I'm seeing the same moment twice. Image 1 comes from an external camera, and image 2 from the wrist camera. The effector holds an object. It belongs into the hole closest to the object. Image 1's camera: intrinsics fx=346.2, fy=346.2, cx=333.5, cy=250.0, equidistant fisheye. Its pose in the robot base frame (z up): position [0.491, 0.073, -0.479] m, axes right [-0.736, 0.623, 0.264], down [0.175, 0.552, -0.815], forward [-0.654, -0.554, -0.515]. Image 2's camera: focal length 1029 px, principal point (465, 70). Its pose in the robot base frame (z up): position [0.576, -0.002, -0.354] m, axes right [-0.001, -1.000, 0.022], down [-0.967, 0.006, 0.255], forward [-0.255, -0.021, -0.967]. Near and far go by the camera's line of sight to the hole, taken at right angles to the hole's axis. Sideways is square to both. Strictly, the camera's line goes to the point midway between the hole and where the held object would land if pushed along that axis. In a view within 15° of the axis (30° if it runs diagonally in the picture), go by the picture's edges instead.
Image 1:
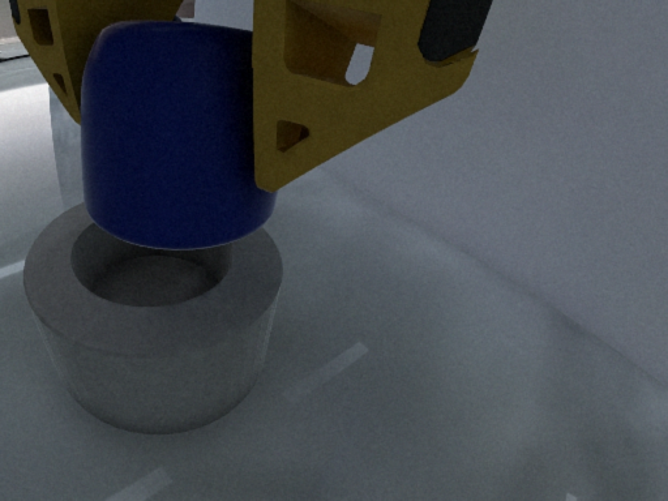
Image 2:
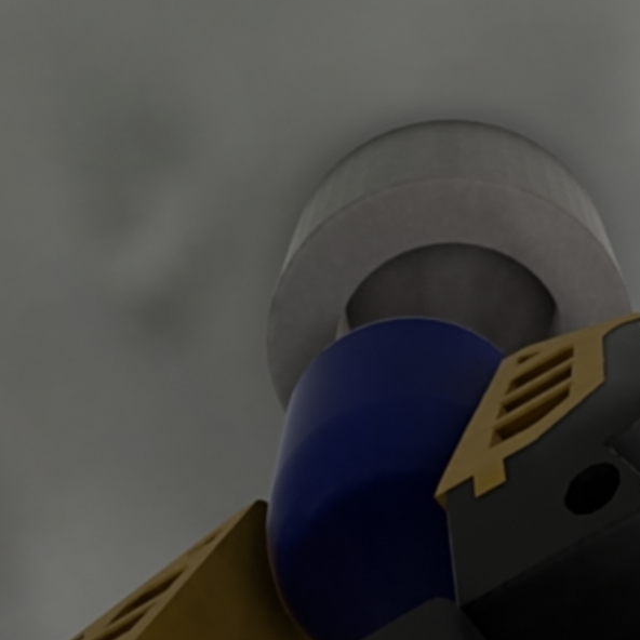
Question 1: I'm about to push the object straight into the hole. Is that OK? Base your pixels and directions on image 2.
No. Move the object 7.3 mm to the right and 5.2 mm toward the viewer. Then push it straight in.
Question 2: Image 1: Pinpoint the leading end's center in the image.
(179, 200)
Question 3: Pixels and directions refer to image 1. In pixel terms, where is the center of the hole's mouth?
(151, 246)
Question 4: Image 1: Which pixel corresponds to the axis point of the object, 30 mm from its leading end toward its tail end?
(193, 65)
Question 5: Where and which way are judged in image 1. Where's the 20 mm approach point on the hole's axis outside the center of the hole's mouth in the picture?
(151, 176)
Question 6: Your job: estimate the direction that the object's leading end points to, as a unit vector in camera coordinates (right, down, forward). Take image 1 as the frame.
[-0.24, 0.83, 0.50]
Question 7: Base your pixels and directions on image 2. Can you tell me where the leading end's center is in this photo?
(410, 422)
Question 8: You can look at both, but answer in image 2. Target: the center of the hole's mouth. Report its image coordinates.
(451, 348)
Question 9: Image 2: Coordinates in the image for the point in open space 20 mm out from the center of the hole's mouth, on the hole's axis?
(452, 407)
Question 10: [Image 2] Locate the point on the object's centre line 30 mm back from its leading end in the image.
(410, 538)
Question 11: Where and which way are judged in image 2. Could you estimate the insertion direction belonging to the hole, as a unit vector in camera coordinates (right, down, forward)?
[-0.02, -0.26, 0.97]
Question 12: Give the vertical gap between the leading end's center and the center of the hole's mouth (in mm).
16.7 mm
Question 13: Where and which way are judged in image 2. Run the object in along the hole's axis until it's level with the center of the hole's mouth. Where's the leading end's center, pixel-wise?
(413, 372)
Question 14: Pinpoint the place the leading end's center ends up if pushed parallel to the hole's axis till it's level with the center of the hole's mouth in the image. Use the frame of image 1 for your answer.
(177, 259)
